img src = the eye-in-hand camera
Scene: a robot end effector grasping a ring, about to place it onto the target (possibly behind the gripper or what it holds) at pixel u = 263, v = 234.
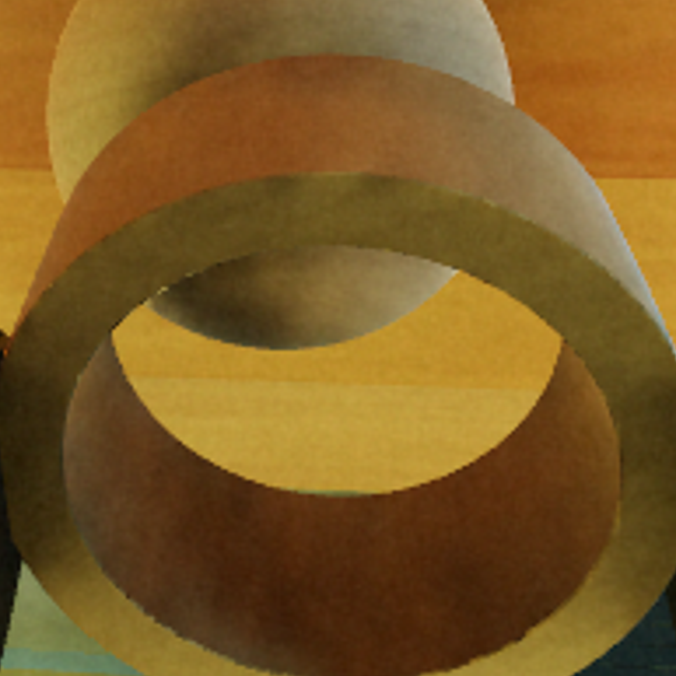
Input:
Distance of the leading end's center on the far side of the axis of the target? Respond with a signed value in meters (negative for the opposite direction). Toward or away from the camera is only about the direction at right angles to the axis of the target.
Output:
0.0043
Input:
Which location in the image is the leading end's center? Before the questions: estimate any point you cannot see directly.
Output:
[331, 319]
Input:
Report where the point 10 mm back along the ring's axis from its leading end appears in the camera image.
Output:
[333, 418]
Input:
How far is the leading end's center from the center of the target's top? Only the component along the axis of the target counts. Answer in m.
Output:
0.0035 m
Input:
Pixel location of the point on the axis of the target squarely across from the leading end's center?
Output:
[260, 262]
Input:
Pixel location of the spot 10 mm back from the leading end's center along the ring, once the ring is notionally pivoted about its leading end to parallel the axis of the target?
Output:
[331, 417]
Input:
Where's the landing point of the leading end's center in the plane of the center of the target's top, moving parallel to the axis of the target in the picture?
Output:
[331, 290]
